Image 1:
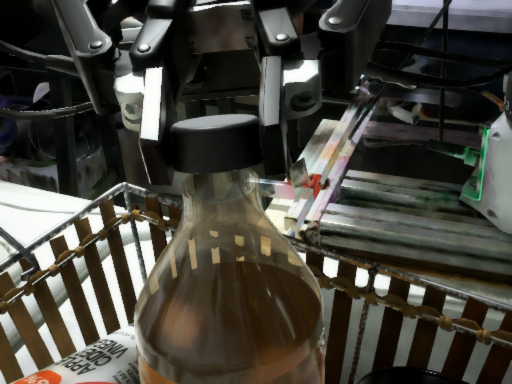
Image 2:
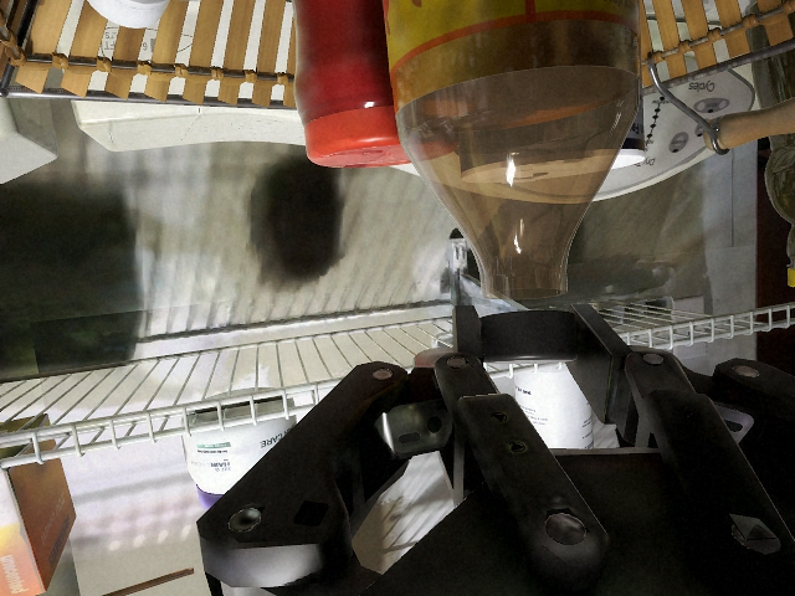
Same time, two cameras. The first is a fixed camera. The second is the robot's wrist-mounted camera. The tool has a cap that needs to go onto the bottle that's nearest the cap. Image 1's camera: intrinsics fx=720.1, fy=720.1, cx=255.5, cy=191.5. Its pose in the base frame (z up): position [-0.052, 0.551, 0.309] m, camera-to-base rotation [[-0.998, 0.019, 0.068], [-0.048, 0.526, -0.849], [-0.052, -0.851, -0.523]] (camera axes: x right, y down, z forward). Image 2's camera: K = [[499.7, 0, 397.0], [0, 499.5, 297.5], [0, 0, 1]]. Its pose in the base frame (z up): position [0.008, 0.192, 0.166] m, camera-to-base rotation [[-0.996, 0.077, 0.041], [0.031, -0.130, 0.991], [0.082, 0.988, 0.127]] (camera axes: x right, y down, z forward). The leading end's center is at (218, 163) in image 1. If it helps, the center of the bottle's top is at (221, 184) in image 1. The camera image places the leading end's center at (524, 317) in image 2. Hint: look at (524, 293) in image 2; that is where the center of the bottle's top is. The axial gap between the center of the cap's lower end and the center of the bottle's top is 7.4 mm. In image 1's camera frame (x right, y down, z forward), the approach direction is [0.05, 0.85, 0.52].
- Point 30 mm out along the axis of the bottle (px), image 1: (213, 100)
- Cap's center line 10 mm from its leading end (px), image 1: (215, 133)
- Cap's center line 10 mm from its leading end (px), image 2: (526, 349)
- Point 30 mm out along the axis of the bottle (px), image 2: (528, 385)
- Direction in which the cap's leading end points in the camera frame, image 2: [-0.02, -0.98, 0.18]
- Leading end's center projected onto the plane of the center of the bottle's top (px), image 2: (523, 293)
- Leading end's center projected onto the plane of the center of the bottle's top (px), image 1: (220, 183)
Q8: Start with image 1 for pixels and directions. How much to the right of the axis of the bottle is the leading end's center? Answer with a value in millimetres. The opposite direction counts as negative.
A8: -0.1
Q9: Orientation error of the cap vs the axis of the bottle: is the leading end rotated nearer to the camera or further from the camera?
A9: Nearer
